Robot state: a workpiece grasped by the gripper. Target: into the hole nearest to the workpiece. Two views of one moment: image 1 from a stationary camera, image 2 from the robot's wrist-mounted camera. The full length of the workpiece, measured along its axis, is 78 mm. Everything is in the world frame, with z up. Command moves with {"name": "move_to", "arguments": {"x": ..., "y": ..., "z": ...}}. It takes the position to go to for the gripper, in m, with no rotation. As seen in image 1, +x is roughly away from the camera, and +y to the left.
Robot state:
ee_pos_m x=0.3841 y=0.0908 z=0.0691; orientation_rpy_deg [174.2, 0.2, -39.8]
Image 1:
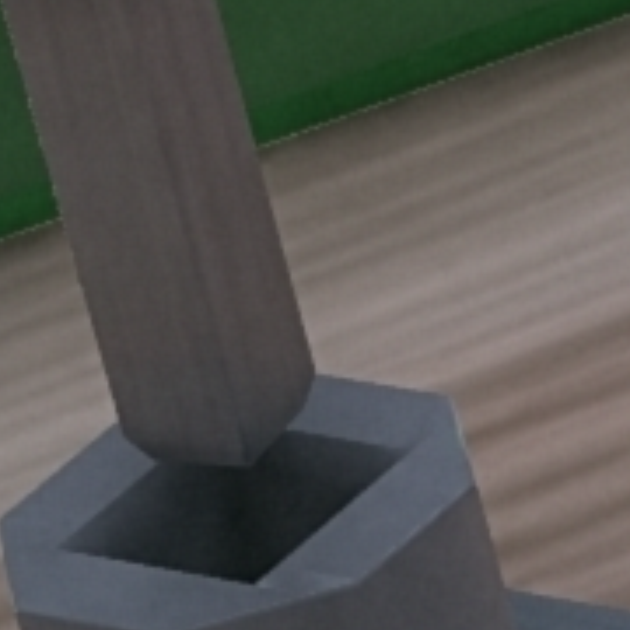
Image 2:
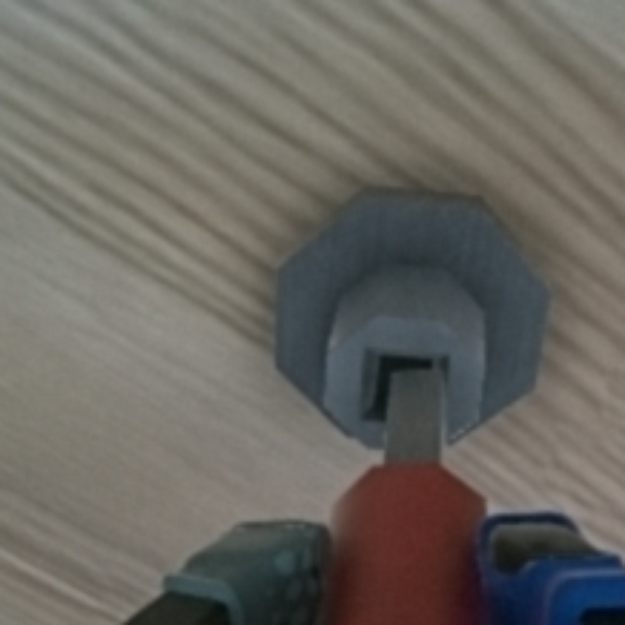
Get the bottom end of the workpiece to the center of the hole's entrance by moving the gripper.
{"name": "move_to", "arguments": {"x": 0.3813, "y": 0.0915, "z": 0.0671}}
